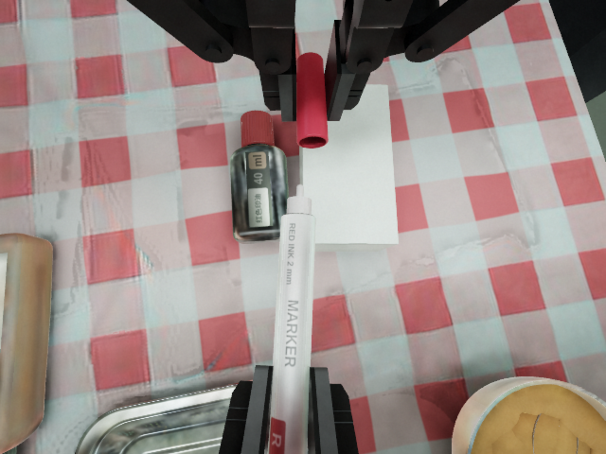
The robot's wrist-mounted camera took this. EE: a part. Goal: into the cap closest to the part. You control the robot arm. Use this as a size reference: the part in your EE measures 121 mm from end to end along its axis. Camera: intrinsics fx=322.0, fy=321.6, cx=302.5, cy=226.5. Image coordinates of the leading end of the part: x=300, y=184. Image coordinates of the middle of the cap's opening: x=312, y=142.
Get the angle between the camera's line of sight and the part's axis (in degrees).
72°

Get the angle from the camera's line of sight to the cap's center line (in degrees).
66°

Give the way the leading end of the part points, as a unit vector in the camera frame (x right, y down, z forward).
[0.05, -0.98, 0.19]

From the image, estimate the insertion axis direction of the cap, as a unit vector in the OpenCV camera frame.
[-0.03, -0.99, 0.17]

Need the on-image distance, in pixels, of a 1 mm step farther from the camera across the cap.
1.0

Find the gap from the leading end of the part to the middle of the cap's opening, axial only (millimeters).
19 mm

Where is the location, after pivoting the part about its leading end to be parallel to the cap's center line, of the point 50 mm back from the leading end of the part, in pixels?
x=303, y=302

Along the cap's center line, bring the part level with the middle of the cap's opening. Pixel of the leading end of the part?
x=299, y=142

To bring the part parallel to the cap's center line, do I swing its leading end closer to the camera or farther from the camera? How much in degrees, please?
closer, 1°

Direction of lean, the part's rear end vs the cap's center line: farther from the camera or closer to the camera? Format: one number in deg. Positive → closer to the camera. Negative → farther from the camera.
1

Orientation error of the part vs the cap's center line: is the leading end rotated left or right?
right

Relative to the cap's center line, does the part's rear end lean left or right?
left
